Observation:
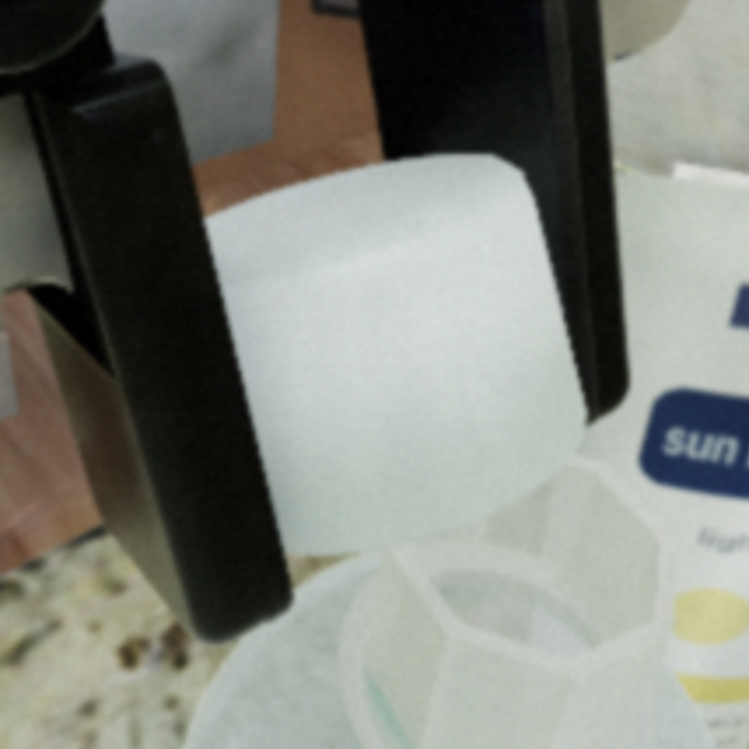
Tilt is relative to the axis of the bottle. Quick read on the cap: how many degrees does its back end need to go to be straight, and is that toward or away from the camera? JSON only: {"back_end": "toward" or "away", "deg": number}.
{"back_end": "toward", "deg": 16}
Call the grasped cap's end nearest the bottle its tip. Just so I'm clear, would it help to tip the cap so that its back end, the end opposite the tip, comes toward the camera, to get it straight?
Yes
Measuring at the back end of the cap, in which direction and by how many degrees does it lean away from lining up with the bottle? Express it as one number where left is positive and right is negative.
+23°
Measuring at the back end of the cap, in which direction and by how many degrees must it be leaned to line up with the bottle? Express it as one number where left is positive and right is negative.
-23°
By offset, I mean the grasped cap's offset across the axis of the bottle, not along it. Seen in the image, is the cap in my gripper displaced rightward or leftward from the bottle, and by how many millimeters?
Leftward, 12 mm
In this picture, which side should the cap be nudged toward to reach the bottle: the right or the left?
It should be nudged toward the right.
